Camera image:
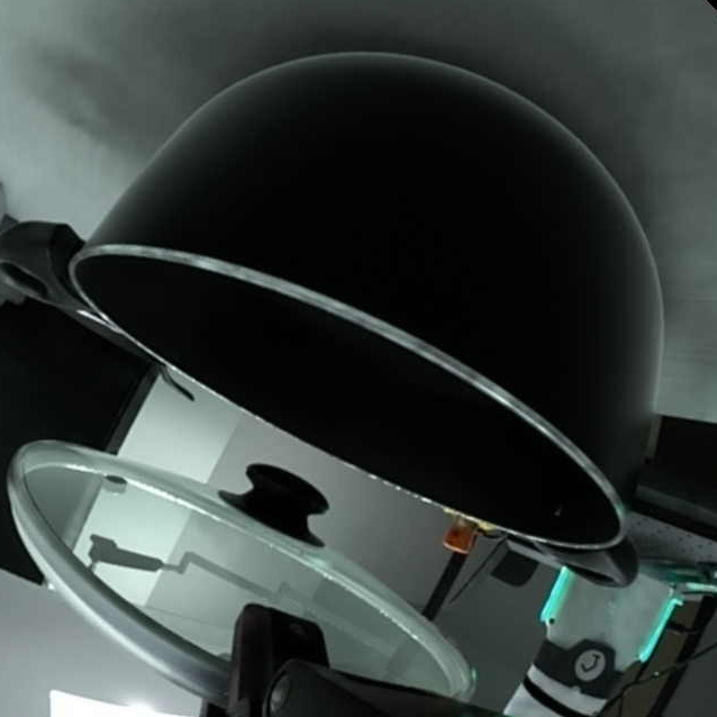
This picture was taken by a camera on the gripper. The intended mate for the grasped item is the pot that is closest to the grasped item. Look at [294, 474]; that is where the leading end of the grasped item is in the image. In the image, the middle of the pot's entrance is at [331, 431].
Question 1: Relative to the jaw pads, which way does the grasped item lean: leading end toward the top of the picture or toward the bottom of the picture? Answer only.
Up
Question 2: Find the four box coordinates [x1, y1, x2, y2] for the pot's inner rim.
[73, 257, 618, 545]
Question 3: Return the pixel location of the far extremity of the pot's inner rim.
[318, 449]
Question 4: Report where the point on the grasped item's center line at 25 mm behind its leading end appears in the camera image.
[271, 517]
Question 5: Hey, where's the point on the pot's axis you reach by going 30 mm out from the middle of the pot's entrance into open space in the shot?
[299, 494]
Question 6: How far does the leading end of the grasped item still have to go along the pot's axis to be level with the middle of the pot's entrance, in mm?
23.4 mm
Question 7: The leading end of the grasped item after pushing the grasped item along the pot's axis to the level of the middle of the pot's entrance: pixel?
[315, 433]
